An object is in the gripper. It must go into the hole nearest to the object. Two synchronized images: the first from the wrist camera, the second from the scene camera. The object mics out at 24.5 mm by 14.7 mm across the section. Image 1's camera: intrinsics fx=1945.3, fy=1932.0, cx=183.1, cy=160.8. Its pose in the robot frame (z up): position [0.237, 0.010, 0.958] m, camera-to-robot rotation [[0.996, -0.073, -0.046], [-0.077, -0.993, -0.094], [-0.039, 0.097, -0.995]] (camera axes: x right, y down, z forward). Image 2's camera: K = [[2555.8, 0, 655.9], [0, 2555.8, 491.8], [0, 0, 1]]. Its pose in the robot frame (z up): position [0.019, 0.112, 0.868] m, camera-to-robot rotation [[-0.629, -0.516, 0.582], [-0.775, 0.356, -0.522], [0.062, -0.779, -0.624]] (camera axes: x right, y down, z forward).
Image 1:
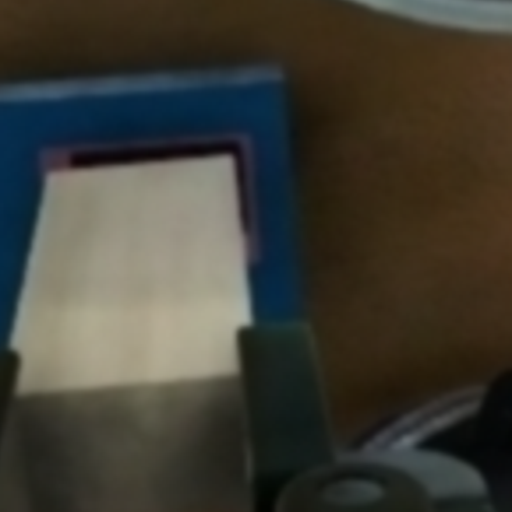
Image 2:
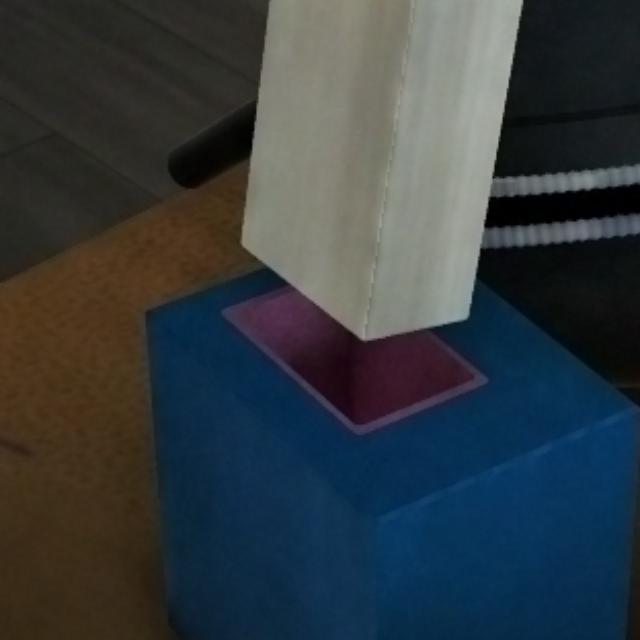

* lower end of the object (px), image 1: (146, 215)
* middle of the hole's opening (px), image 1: (149, 206)
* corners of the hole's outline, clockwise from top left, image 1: (49, 154), (240, 140), (249, 258), (59, 271)
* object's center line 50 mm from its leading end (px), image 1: (139, 356)
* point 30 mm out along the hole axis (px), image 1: (135, 235)
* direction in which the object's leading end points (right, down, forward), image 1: [0.00, -0.28, 0.96]
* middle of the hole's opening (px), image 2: (353, 345)
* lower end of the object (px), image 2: (353, 283)
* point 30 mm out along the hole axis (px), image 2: (349, 117)
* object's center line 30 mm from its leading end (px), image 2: (389, 33)
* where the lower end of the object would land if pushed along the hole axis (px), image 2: (354, 345)
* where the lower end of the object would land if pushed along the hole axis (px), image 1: (149, 207)
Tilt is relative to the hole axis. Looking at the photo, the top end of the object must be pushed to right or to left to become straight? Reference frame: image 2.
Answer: left
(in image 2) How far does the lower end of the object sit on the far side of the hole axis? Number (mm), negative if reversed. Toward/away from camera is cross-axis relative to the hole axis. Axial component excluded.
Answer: 0
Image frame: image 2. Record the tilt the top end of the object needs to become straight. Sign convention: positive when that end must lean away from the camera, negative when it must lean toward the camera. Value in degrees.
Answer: -7°
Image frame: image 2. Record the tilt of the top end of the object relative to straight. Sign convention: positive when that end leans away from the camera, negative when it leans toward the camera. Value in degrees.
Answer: 7°
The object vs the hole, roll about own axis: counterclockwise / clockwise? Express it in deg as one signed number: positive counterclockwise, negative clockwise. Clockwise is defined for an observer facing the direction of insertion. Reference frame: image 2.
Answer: +1
